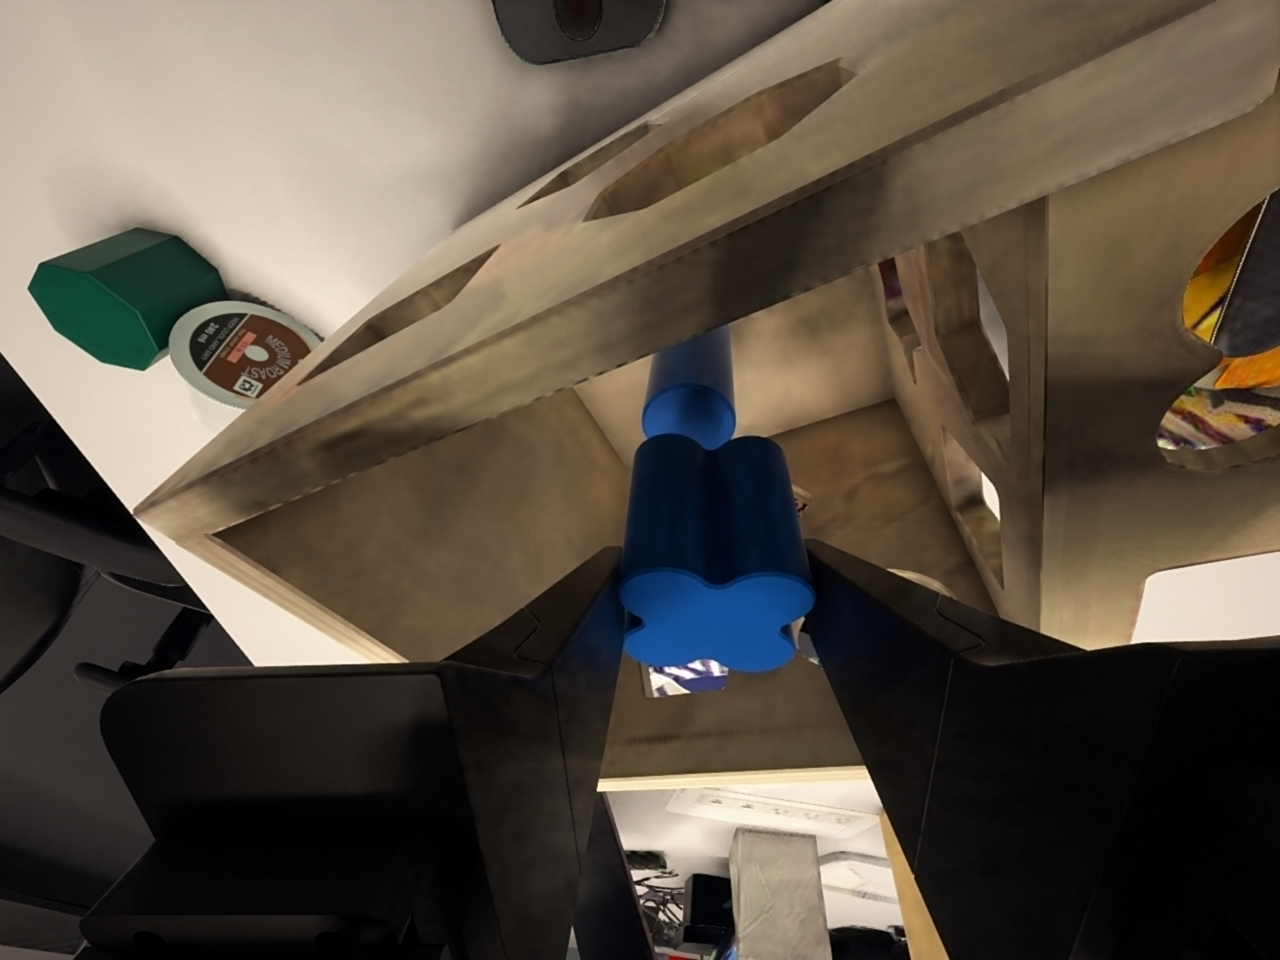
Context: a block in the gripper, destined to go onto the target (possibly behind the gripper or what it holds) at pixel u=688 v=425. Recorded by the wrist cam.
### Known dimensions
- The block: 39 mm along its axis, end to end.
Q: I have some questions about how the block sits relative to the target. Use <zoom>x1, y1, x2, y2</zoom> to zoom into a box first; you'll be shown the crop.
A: <zoom>520, 270, 910, 660</zoom>
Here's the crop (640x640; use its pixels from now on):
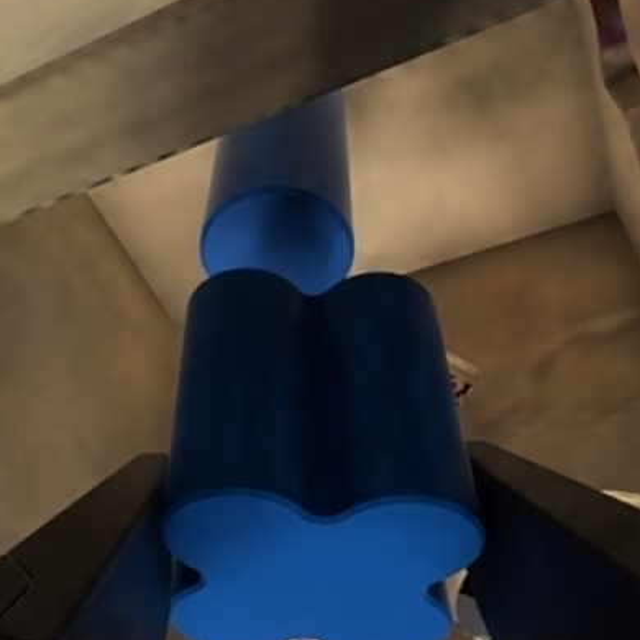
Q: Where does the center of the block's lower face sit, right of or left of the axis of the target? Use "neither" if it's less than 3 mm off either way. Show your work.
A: Leading end at [305, 360], target at [276, 255]
Gap along the axis ≈ 31.1 mm
Pushed straight on, it lands at [305, 242]
Its miss has a component of 29.4 px right
Scale that way ≈ 5.44 px/mm
Offset = 29.4 / 5.44 = 5.4 mm
Answer: Right
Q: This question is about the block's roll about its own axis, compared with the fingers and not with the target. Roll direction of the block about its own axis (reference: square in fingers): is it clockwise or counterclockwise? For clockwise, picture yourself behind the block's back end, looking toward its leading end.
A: Clockwise
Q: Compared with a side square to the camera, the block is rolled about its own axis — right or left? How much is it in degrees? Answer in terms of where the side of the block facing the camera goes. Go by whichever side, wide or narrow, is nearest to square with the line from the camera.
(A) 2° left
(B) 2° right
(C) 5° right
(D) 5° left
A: C
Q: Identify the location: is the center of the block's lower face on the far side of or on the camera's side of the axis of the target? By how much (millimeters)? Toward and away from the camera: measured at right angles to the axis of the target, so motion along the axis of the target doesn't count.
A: 3.2 mm to the camera's side
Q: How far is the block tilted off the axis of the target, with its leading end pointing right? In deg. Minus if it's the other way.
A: -2
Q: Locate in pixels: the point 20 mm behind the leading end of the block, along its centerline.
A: [309, 460]
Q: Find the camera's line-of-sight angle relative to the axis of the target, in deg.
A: 37
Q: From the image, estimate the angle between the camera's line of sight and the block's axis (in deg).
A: 44
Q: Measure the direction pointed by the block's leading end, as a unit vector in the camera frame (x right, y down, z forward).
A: [0.07, -0.68, 0.73]
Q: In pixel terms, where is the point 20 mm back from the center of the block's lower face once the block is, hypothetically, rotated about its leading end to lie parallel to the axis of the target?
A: [304, 460]
